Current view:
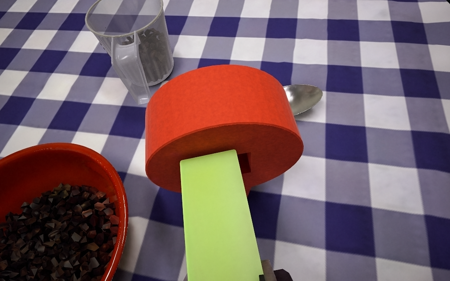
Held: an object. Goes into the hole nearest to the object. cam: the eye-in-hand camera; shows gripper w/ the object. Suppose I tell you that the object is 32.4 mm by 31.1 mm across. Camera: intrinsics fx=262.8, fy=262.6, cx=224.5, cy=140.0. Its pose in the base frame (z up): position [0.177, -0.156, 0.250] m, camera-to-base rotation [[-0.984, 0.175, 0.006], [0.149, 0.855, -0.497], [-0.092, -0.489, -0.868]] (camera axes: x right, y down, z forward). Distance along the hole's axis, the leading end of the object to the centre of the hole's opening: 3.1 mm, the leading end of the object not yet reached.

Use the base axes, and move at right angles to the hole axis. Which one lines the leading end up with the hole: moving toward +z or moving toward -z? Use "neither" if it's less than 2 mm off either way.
-z
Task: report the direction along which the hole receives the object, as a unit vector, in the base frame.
[0.00, -1.00, 0.00]
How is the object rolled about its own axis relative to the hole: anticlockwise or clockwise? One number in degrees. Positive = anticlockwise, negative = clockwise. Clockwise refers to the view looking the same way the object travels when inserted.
0
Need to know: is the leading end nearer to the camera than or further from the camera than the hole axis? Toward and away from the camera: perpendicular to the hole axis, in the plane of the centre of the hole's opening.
Nearer
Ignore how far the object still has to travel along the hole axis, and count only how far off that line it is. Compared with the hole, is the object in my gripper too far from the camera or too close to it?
It's too close to the camera.
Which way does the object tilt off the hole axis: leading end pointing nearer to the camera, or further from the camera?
Further
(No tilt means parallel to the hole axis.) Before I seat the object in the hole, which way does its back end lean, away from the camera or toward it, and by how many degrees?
Toward the camera, by 5 degrees.
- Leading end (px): [211, 165]
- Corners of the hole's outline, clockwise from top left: [197, 161], [250, 152], [251, 172], [205, 180]
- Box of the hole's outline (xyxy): [197, 152, 251, 180]
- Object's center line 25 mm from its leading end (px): [217, 204]
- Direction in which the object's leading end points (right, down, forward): [-0.16, -0.80, 0.58]
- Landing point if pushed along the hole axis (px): [211, 161]
